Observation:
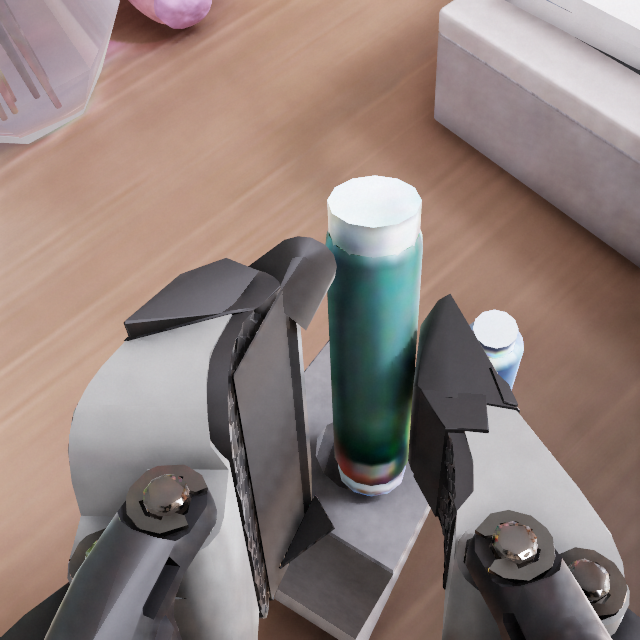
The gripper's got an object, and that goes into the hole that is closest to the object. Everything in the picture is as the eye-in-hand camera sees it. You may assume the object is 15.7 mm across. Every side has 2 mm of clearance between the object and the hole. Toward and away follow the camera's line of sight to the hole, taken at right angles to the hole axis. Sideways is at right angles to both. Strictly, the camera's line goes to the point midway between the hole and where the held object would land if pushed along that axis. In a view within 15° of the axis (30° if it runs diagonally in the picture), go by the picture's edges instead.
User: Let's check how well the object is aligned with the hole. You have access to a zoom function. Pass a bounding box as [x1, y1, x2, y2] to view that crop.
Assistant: [230, 250, 610, 630]
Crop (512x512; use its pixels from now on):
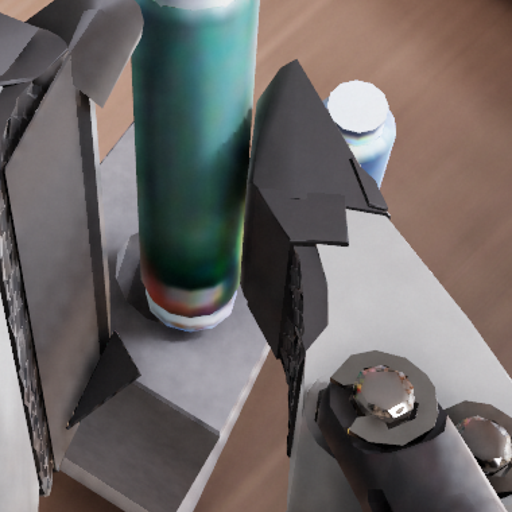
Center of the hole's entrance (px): (174, 274)
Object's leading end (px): (190, 293)
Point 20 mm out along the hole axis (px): (201, 203)
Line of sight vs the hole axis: 34°
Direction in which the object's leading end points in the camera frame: [0.04, 0.74, 0.67]
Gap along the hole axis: 3.2 mm
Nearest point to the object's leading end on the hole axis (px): (178, 263)
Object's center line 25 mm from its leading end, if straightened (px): (229, 201)

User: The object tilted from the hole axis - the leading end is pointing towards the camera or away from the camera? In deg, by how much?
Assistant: 1° towards

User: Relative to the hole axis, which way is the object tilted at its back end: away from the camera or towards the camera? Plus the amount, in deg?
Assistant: 1° away

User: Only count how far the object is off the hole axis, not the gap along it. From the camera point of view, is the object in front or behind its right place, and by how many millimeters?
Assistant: In front, 4.3 mm

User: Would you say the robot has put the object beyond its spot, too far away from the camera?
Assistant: No

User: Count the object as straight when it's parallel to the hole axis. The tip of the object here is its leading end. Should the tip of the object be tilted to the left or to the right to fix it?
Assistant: The tip should be tilted to the left.

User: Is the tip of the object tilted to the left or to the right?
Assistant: The tip is tilted to the right.
